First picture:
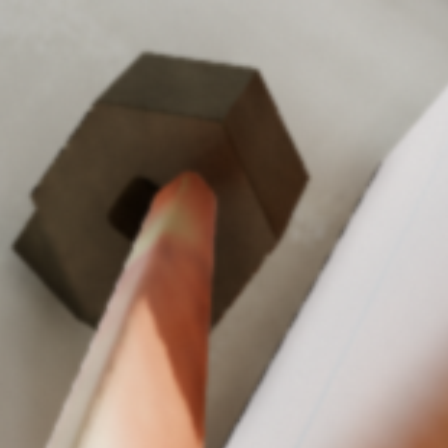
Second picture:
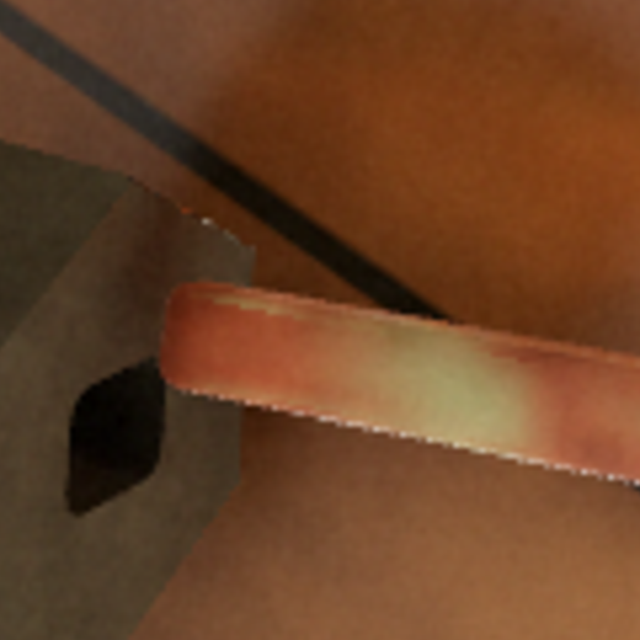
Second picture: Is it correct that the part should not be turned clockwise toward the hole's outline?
Yes
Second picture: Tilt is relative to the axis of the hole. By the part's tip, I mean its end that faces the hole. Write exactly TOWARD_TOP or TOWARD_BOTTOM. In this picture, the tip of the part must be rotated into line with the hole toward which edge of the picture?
TOWARD_TOP
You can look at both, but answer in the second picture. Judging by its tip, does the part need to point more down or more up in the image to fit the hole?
up
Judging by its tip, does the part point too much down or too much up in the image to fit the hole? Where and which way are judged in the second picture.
down
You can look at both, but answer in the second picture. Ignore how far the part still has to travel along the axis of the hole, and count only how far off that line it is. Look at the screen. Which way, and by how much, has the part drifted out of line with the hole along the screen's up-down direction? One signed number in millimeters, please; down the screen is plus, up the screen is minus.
-7.4 mm
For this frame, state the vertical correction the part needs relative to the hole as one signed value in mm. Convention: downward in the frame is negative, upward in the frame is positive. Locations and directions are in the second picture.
-7.4 mm
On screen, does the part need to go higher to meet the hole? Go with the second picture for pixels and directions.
No
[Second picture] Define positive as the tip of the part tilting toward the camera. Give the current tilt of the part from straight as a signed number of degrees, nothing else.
6.7
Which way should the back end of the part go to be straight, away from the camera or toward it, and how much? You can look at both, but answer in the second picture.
Toward the camera, 6.7 degrees.
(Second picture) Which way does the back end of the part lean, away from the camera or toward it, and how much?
Away from the camera, 6.7 degrees.
